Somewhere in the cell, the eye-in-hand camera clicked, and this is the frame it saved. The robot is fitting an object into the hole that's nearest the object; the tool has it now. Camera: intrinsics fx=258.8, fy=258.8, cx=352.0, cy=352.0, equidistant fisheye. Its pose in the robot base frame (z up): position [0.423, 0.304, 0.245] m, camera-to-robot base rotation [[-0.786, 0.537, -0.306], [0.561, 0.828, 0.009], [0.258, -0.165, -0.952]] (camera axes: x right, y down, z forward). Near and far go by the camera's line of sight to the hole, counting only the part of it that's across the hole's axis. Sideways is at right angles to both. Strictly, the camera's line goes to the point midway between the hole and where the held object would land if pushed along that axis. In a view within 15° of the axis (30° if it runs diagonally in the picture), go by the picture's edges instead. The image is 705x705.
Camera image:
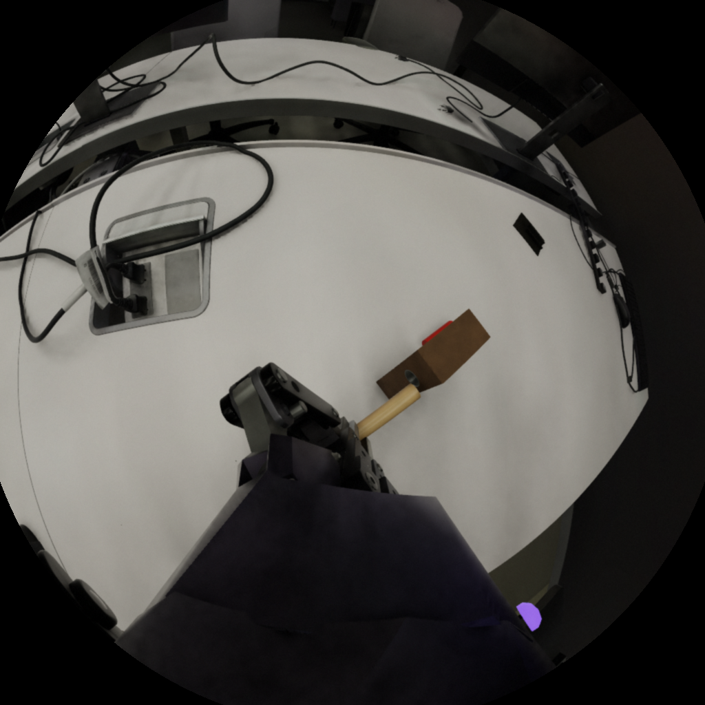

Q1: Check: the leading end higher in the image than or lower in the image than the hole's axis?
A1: lower
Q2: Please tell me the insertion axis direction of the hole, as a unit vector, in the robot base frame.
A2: [-1.00, 0.00, 0.00]
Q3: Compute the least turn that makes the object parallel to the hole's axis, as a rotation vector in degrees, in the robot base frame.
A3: [0, -8, 0]
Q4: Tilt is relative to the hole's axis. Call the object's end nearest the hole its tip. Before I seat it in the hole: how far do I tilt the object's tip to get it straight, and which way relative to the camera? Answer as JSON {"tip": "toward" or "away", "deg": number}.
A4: {"tip": "away", "deg": 8}
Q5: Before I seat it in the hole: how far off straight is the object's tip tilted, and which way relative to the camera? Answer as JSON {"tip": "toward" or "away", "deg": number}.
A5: {"tip": "toward", "deg": 8}
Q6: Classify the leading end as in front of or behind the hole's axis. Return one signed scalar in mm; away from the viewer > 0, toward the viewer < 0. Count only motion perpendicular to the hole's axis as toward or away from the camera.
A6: -1.3
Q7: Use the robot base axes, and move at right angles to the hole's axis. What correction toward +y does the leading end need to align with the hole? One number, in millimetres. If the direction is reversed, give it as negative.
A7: -7.8
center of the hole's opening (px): [411, 378]
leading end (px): [415, 390]
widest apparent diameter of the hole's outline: 18 px
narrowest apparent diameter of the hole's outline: 8 px
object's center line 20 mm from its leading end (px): [393, 407]
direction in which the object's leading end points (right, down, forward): [0.81, -0.56, 0.17]
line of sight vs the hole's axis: 65°
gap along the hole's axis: 4.9 mm
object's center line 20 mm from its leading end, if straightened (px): [394, 407]
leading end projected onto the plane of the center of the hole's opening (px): [419, 386]
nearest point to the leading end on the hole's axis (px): [407, 382]
